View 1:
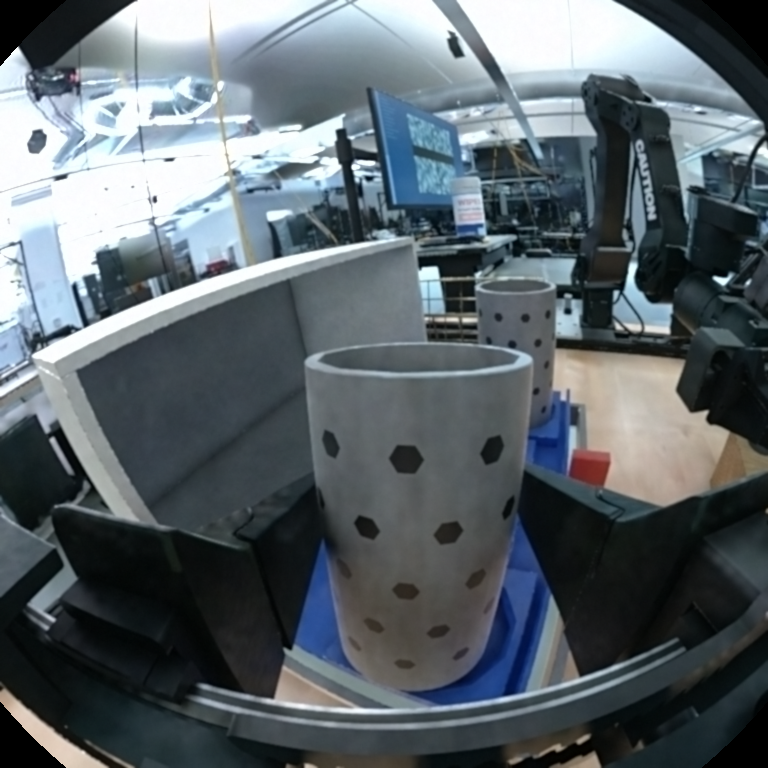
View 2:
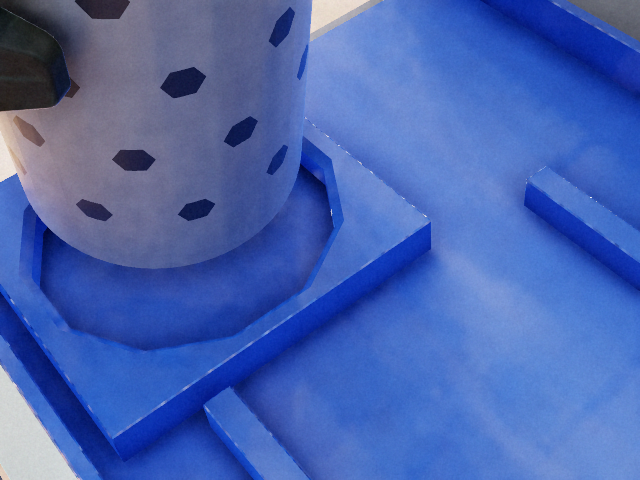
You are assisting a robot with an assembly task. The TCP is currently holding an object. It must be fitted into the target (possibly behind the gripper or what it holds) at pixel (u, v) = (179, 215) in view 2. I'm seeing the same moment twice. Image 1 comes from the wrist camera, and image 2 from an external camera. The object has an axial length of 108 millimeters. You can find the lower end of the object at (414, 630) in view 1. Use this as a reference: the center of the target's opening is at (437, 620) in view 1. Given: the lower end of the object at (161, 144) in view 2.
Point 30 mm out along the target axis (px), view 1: (434, 588)
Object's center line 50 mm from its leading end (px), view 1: (417, 539)
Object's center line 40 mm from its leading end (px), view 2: (141, 12)
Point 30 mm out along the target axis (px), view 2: (145, 106)
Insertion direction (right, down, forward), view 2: [0.10, 0.65, 0.76]
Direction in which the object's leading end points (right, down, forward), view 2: [-0.06, 0.48, 0.88]
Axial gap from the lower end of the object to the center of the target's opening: 9.1 mm
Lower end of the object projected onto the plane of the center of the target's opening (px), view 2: (170, 174)
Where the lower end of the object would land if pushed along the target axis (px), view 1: (416, 638)
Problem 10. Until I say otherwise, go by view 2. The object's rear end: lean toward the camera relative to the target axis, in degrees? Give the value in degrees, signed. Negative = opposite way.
14
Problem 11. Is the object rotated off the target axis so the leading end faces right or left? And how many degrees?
Left, 5°
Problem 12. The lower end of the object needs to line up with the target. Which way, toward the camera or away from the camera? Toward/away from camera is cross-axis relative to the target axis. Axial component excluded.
Toward
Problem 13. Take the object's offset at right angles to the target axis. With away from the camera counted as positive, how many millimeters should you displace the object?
-12.3 mm
